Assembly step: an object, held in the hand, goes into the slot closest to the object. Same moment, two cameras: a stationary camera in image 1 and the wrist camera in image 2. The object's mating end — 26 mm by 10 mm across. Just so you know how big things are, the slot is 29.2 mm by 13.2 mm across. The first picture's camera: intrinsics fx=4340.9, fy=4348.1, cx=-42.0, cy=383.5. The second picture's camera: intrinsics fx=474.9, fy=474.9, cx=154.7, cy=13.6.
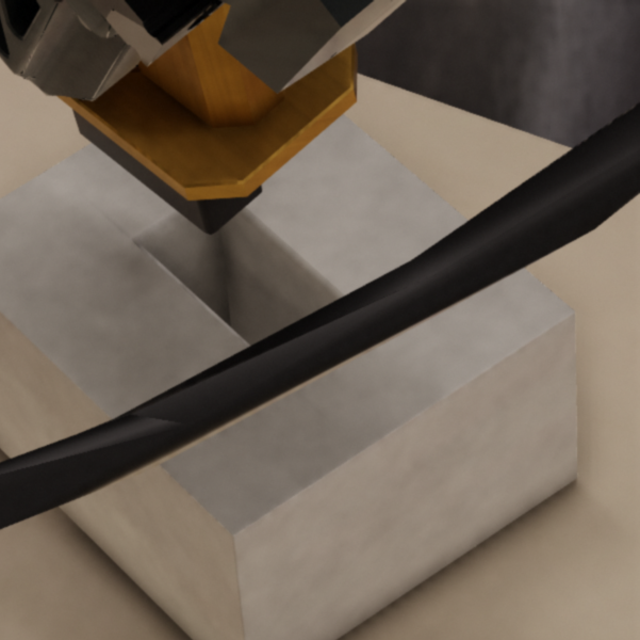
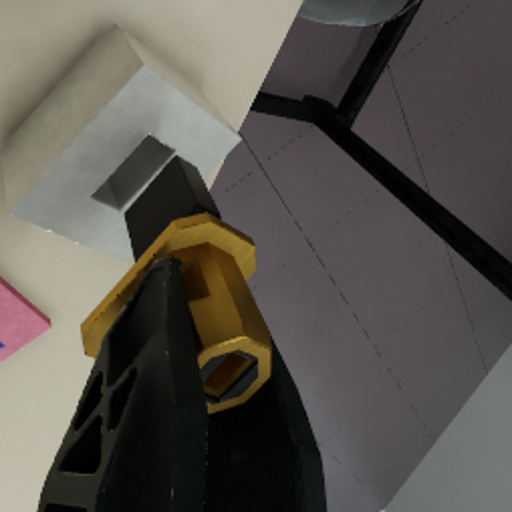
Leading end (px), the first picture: (171, 162)
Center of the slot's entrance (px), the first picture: (245, 275)
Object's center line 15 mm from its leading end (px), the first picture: (151, 92)
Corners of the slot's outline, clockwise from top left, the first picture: (133, 238), (217, 186), (360, 313), (275, 368)
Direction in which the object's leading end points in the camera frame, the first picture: [0.21, 0.54, 0.82]
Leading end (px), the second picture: (159, 189)
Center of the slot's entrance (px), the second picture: (134, 173)
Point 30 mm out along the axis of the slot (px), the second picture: (166, 240)
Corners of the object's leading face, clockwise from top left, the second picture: (174, 152), (198, 166), (145, 226), (121, 213)
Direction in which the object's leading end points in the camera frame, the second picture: [-0.22, -0.32, 0.92]
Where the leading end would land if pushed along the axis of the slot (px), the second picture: (140, 152)
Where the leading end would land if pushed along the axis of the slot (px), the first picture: (182, 260)
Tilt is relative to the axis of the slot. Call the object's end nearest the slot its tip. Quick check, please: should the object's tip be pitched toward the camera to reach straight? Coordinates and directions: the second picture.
Yes
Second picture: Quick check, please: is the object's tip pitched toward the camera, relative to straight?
No
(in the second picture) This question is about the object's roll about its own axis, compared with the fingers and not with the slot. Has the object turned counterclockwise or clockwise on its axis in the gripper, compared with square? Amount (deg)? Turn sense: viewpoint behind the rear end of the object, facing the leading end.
Counterclockwise, 1°
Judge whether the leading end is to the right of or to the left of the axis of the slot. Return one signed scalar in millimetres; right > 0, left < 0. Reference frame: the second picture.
+5.1
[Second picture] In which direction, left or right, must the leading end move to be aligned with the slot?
Left
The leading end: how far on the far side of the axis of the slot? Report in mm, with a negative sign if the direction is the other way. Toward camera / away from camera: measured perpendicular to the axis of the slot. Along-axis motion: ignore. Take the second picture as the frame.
-7.3
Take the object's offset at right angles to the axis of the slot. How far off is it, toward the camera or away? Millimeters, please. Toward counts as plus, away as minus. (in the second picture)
+7.3 mm
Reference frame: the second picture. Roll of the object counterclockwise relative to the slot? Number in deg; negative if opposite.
+4
